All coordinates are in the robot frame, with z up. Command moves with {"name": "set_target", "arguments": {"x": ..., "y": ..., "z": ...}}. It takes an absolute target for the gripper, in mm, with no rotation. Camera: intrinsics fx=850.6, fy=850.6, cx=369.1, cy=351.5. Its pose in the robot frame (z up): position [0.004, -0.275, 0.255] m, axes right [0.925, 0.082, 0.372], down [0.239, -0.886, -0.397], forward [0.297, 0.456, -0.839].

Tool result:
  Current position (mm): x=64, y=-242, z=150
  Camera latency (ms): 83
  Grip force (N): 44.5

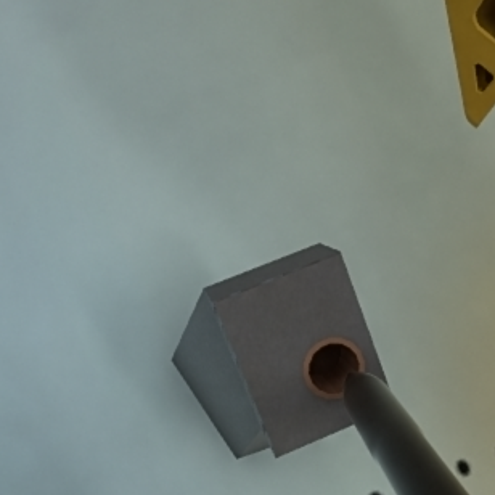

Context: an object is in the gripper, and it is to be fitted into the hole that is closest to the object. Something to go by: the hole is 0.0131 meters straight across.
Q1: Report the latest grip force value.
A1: 44.5 N
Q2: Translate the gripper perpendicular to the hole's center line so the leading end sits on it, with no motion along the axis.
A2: {"name": "set_target", "arguments": {"x": 59, "y": -241, "z": 151}}
